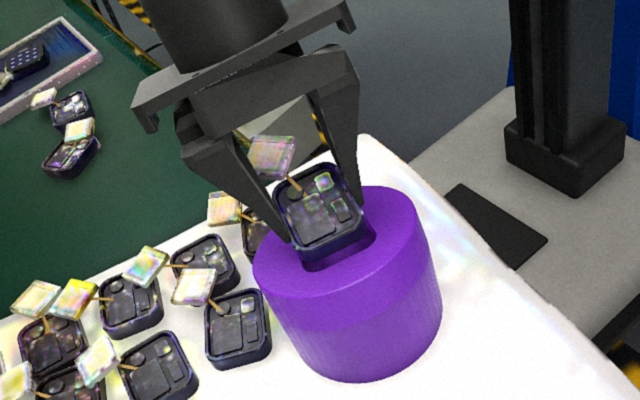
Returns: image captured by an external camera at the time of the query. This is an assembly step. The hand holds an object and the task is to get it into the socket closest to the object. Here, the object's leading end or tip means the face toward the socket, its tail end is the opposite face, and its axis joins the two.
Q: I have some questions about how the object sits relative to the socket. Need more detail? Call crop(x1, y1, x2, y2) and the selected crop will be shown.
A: crop(250, 140, 410, 300)
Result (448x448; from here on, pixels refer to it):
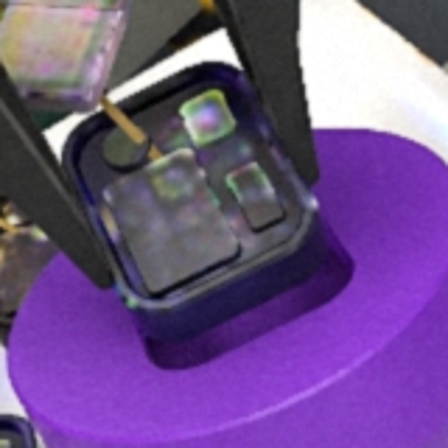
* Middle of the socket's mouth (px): [228, 268]
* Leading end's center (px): [201, 214]
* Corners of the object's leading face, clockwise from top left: [66, 169], [245, 79], [347, 264], [153, 361]
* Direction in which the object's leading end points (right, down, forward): [0.26, 0.53, 0.81]
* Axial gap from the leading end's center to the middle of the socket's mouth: 13.5 mm
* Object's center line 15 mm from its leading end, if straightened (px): [172, 152]
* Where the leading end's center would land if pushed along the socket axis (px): [226, 269]

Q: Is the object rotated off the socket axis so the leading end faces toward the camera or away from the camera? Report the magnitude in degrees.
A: 26 deg away
